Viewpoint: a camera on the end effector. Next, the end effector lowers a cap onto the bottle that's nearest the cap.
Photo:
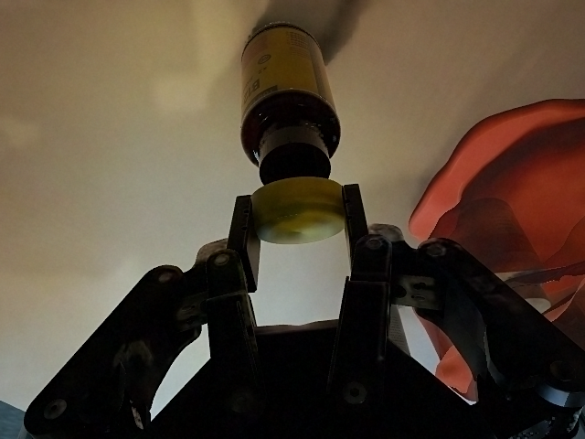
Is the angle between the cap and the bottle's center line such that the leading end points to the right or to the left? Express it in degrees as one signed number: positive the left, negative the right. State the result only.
0

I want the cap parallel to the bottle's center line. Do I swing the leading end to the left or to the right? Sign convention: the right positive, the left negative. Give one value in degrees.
0

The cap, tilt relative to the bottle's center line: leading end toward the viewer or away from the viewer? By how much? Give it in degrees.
Toward, 23 degrees

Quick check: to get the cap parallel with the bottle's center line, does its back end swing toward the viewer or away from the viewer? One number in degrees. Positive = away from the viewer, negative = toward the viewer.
-23
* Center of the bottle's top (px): (295, 171)
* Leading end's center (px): (297, 198)
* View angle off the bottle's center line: 41 degrees
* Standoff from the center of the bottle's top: 19.1 mm
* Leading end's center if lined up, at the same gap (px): (298, 201)
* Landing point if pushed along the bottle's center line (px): (294, 168)
